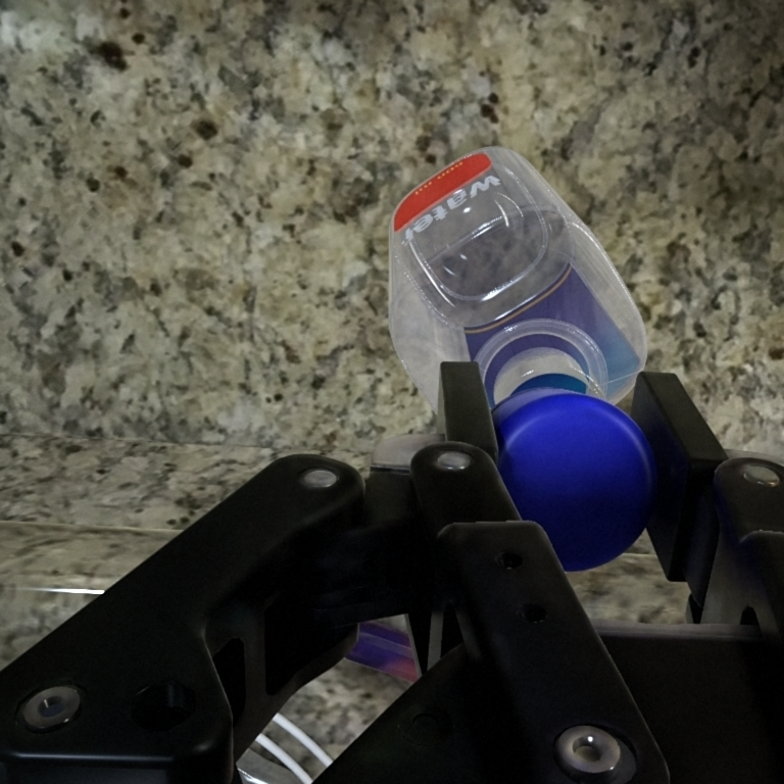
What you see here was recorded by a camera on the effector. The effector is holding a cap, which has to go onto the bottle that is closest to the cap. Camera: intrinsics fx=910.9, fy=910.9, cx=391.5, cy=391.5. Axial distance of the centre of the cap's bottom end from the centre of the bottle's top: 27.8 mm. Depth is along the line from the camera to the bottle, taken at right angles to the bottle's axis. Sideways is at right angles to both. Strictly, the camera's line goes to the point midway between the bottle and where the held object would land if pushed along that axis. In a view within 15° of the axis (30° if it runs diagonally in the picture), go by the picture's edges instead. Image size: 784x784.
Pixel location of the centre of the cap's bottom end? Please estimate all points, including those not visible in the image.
[545, 468]
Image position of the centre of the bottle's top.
[551, 419]
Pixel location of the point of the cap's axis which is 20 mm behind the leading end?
[567, 482]
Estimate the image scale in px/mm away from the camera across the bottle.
4.1
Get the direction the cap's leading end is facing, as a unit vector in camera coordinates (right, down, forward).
[-0.01, -0.03, 1.00]
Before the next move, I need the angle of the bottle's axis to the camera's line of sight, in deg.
26 deg
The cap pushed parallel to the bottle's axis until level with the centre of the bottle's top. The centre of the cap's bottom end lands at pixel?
[525, 408]
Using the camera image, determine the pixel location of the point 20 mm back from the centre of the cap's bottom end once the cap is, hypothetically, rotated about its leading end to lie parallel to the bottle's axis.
[563, 523]
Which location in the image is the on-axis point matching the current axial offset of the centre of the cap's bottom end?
[574, 480]
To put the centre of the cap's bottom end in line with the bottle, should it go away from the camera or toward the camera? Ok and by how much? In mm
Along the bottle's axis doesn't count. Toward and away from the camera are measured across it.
away, 4.4 mm
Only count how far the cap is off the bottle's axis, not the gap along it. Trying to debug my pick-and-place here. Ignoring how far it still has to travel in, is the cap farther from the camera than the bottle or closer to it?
Closer
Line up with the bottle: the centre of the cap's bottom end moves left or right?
right
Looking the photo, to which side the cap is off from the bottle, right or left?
Left
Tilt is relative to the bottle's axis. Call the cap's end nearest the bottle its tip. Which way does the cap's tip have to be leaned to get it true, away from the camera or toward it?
Toward
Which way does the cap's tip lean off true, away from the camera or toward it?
Away
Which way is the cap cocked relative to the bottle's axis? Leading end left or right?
left
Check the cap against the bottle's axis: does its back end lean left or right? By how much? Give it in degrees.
right, 8 deg
